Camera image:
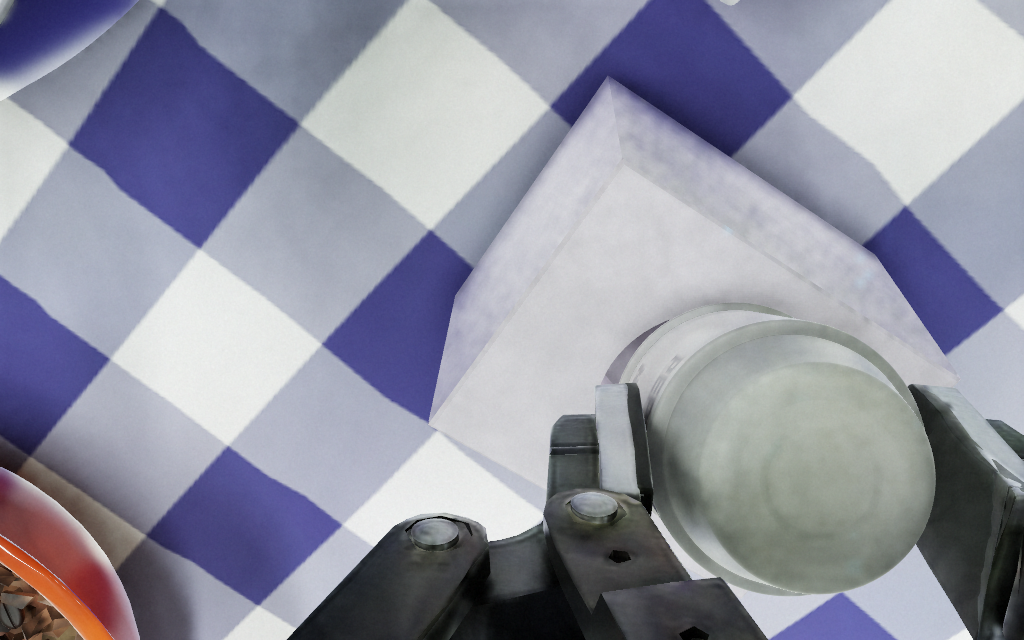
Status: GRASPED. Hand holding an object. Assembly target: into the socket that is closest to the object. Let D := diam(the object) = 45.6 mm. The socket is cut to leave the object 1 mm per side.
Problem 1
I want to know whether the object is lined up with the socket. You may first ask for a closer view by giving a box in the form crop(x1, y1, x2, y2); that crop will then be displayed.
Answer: crop(340, 40, 940, 640)
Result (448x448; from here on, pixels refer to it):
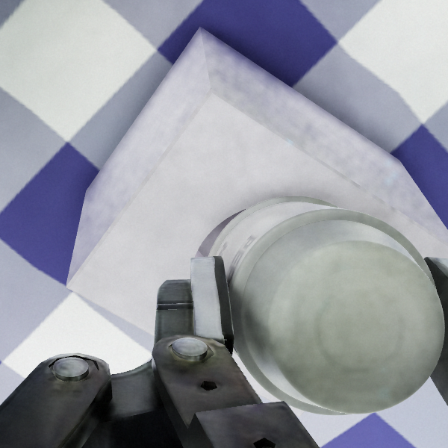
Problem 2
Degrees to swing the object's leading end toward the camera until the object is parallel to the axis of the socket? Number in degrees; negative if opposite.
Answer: +26
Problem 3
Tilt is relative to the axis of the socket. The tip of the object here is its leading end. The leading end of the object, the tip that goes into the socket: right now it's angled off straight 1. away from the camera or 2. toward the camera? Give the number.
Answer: 1
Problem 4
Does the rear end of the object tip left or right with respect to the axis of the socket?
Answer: Right
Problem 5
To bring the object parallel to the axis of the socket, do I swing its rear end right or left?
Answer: Left
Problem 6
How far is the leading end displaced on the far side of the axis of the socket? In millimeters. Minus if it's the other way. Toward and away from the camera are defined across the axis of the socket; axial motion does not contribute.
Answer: -5
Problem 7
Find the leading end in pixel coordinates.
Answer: (293, 285)
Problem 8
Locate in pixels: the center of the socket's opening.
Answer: (277, 279)
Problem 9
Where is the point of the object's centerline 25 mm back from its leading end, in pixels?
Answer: (310, 296)
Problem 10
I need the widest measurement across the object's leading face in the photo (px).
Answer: 181 px
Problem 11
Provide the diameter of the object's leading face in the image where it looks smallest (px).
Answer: 177 px
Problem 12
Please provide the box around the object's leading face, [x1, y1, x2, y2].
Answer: [203, 196, 383, 374]
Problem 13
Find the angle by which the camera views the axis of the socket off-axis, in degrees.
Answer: 33 degrees
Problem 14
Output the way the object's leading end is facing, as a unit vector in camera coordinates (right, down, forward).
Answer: [0.06, 0.00, 1.00]
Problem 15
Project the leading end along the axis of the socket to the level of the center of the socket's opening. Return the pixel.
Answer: (286, 260)
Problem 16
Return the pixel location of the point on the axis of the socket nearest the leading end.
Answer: (283, 305)
